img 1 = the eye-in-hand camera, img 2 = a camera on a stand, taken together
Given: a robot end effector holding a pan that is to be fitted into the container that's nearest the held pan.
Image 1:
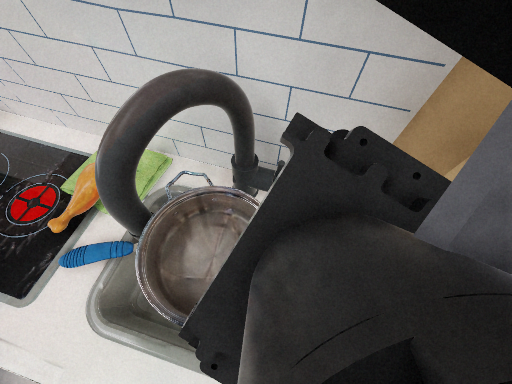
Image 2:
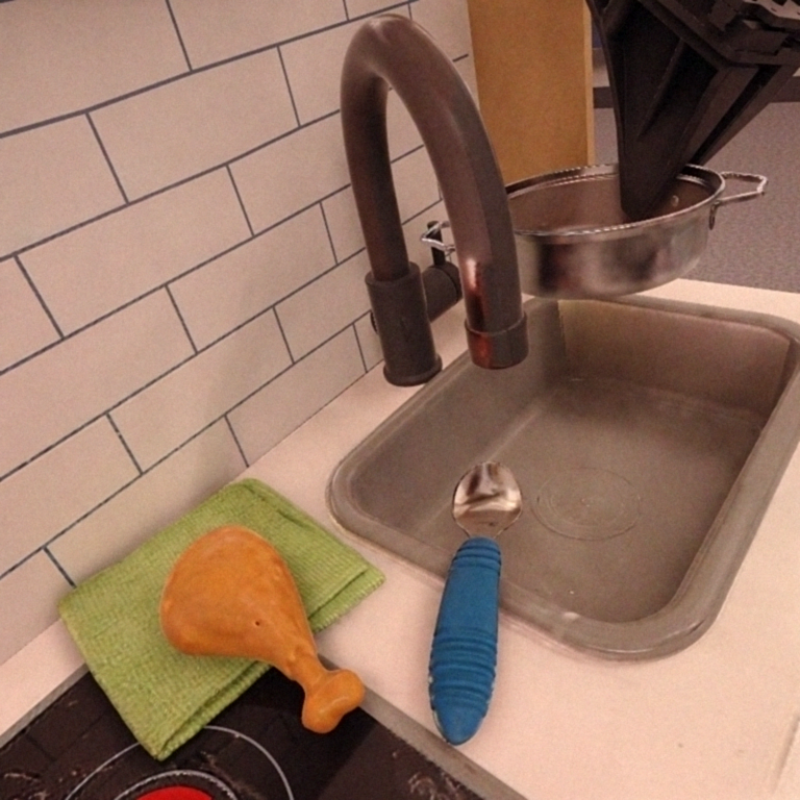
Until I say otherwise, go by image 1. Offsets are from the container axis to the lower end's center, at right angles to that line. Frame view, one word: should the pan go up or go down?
up

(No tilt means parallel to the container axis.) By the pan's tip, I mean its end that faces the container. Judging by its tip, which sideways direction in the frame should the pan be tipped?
Right

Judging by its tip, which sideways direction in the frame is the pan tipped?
Left

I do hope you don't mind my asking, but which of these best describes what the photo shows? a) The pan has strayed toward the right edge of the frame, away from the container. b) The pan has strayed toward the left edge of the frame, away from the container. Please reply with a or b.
a
